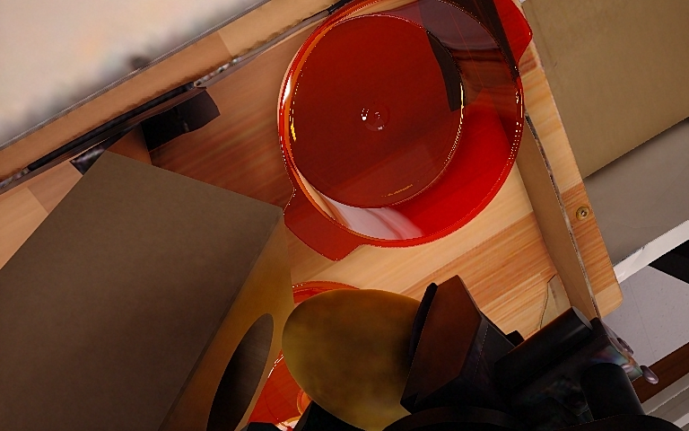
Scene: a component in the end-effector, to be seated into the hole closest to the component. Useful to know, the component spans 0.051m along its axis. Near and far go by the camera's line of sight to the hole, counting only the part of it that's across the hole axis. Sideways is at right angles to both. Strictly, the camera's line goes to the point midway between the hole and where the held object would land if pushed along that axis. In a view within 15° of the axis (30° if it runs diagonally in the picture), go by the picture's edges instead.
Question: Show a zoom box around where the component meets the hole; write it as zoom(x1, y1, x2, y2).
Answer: zoom(110, 21, 520, 431)
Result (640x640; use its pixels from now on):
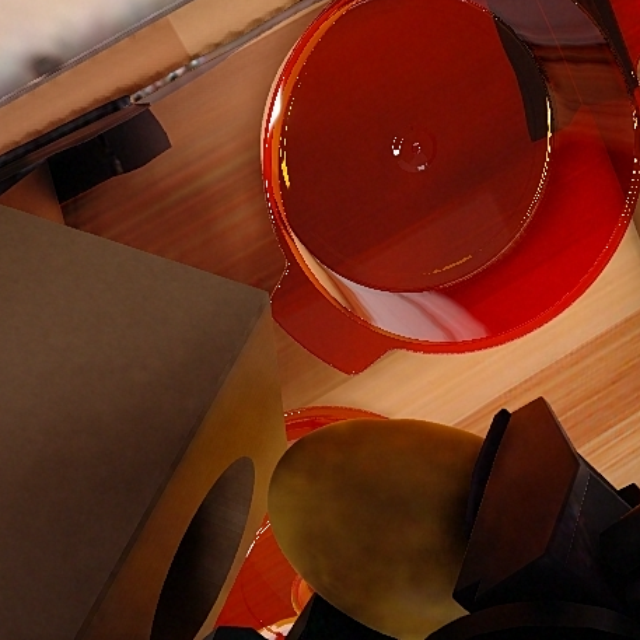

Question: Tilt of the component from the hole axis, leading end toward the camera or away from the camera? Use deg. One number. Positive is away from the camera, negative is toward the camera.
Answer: 3

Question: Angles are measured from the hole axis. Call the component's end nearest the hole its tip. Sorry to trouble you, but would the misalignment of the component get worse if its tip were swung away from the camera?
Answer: Yes

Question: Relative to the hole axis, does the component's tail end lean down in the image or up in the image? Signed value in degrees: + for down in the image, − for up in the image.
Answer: -1

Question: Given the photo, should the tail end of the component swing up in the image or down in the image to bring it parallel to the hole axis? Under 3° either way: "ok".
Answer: ok

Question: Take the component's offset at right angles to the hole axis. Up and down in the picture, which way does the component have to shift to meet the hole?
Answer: Down
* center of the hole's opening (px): [207, 560]
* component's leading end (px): [274, 476]
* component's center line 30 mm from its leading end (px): [450, 537]
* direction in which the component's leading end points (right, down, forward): [-0.94, -0.27, 0.22]
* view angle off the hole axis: 75°
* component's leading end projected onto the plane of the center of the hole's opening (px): [244, 464]
